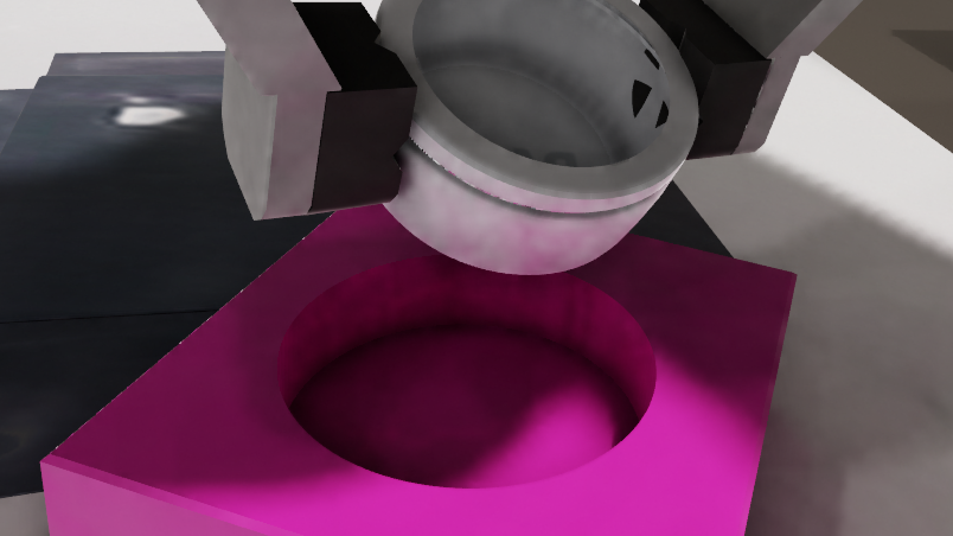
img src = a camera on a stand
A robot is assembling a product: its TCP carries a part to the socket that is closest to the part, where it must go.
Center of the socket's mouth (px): (472, 351)
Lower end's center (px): (499, 158)
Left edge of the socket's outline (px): (281, 342)
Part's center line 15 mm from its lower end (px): (536, 81)
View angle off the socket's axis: 53°
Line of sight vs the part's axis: 43°
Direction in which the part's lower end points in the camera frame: [-0.38, 0.64, 0.67]
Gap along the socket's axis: 14 mm
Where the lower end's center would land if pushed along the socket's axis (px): (491, 250)
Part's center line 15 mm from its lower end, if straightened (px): (507, 50)
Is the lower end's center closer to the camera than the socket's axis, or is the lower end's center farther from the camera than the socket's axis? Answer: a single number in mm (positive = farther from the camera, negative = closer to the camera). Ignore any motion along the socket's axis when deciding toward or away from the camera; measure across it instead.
23
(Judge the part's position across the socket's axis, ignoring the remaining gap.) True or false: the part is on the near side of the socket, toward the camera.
False
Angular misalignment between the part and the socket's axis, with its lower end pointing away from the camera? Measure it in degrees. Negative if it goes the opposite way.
23
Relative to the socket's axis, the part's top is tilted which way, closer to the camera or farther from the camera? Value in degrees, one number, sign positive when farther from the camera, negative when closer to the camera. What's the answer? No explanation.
-23
